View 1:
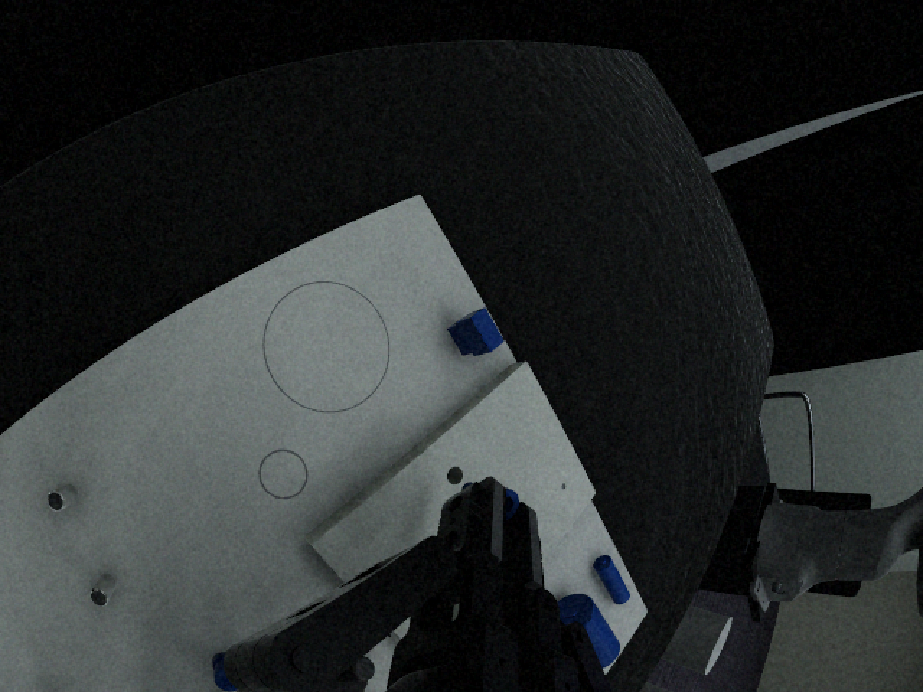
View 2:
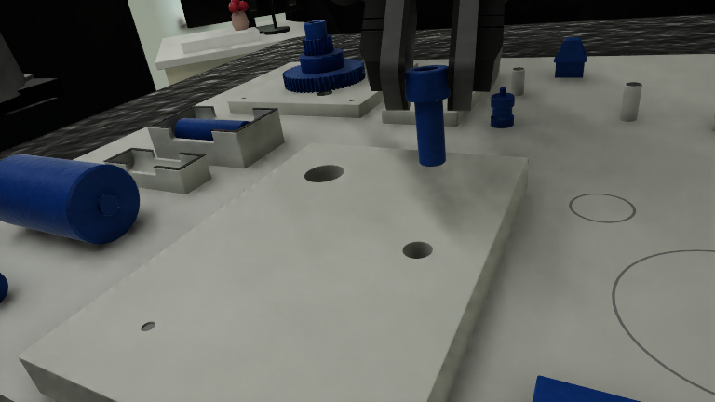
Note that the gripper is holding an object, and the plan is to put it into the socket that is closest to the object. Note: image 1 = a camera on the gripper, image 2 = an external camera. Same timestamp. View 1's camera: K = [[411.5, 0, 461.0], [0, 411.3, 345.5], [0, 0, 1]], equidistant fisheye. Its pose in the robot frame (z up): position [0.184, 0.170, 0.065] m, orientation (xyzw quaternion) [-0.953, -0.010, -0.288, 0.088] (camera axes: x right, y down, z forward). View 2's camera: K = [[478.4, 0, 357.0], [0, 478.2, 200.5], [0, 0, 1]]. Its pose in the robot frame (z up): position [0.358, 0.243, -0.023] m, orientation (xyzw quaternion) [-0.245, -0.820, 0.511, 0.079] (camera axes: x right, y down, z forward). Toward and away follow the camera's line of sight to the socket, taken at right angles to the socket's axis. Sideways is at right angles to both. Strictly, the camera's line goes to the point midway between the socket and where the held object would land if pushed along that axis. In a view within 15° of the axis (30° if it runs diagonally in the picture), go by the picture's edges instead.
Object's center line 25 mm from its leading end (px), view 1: (503, 504)
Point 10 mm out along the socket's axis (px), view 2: (415, 221)
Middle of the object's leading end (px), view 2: (432, 162)
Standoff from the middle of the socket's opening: 2.48 cm
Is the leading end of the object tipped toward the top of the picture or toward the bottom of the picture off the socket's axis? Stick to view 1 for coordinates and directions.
Up
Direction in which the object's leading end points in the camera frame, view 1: [-0.52, 0.08, 0.85]
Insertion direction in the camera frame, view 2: [0.12, 0.88, 0.47]
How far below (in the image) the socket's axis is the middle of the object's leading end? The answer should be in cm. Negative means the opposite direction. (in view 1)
+0.55
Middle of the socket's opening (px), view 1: (455, 475)
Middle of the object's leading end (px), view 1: (468, 490)
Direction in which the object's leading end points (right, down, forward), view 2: [0.12, 0.92, 0.38]
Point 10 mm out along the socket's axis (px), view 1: (466, 477)
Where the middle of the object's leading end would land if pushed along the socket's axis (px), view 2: (436, 234)
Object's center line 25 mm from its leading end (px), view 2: (426, 75)
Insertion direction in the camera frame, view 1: [-0.55, 0.16, 0.82]
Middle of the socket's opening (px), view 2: (417, 249)
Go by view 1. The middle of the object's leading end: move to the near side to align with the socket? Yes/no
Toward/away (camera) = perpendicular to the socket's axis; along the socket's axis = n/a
No
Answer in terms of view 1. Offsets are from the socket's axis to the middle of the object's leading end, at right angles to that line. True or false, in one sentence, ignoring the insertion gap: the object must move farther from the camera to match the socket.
True, it must move farther from the camera.
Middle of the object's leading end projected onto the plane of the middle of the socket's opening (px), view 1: (438, 483)
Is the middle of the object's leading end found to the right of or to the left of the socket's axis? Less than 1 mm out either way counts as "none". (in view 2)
Right
